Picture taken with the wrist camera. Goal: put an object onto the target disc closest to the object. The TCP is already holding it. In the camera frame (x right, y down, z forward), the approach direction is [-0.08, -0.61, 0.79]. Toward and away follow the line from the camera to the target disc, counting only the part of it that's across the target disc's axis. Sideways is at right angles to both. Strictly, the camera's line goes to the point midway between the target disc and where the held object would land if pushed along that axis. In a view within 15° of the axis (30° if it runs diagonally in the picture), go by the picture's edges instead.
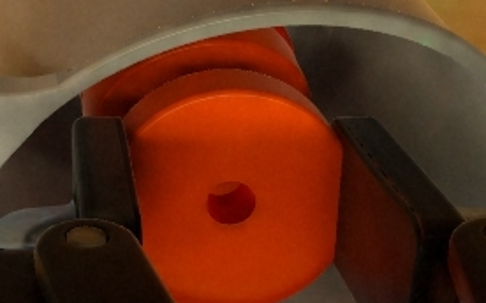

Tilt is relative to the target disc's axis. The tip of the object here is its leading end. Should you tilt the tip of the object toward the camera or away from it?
toward
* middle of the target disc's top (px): [201, 131]
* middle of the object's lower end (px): [218, 177]
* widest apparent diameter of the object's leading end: 240 px
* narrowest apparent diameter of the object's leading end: 212 px
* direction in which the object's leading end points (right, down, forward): [0.04, -0.32, 0.95]
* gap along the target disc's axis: 1.1 cm
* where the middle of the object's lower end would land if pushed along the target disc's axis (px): [202, 131]
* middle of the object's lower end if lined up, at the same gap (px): [217, 177]
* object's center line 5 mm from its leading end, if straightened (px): [226, 200]
